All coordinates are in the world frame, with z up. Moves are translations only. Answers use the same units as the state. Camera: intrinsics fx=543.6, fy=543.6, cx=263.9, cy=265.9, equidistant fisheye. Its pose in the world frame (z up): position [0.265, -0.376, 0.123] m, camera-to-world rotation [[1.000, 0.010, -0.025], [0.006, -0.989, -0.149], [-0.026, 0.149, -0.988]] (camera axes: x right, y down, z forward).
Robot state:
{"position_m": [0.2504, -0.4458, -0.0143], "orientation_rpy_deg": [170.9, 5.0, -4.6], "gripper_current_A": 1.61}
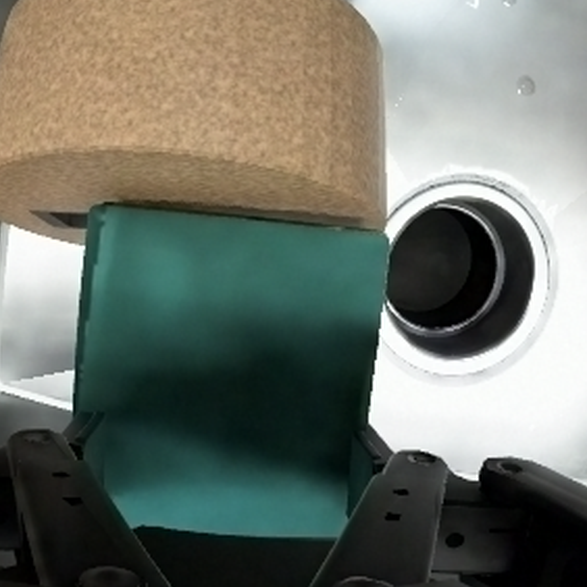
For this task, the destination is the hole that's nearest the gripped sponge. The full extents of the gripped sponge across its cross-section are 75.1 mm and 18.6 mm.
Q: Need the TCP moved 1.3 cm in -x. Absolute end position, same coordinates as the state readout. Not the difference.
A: [0.2374, -0.4458, -0.0143]
